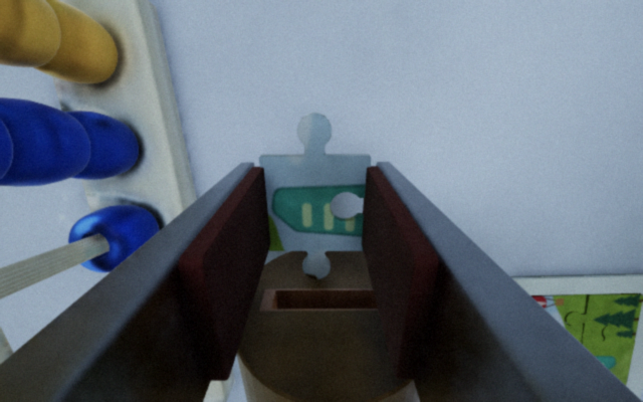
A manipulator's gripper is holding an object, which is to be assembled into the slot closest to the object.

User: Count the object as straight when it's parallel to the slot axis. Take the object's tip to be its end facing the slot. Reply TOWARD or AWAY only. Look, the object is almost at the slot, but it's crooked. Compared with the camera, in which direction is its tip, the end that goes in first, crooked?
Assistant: TOWARD
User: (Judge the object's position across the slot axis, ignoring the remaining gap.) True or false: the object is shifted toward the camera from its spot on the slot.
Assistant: False
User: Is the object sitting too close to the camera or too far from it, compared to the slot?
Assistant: Too far
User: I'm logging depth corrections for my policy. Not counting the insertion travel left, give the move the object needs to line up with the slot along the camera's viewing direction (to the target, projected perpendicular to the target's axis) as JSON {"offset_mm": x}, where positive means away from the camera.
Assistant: {"offset_mm": -9}
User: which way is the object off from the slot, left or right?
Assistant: left
